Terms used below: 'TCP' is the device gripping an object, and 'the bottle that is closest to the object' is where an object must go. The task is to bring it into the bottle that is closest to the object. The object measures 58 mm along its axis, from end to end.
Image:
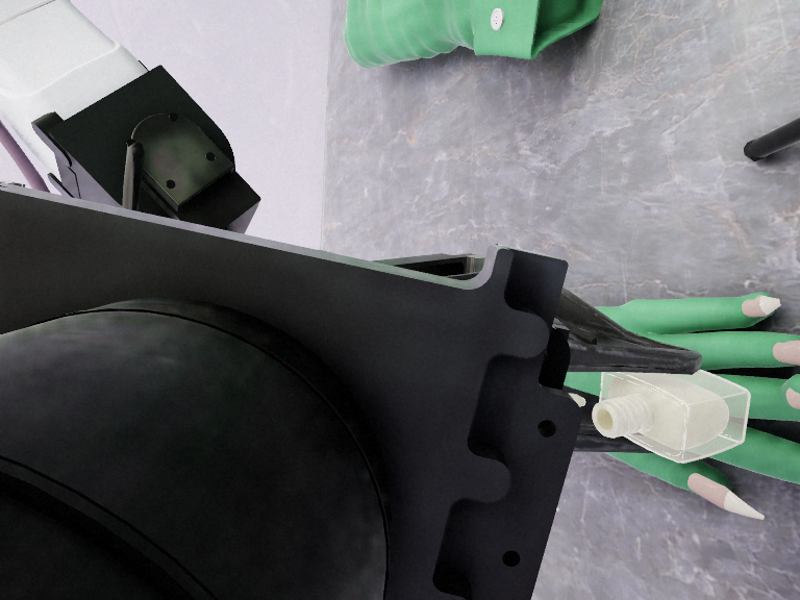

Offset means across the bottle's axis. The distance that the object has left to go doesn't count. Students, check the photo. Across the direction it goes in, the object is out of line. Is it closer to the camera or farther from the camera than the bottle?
Farther
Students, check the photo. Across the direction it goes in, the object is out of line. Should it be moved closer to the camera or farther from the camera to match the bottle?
Closer
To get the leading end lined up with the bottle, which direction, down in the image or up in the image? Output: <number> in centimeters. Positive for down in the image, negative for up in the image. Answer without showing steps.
+0.6
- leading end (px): [583, 401]
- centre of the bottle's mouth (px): [604, 419]
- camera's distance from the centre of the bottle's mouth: 19.7 cm
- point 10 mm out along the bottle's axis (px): [578, 423]
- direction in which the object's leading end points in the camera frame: [0.93, 0.17, 0.32]
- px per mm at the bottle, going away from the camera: 2.3
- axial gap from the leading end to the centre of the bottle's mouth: 0.3 cm
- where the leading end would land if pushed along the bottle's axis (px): [592, 400]
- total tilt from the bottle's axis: 13.5 deg
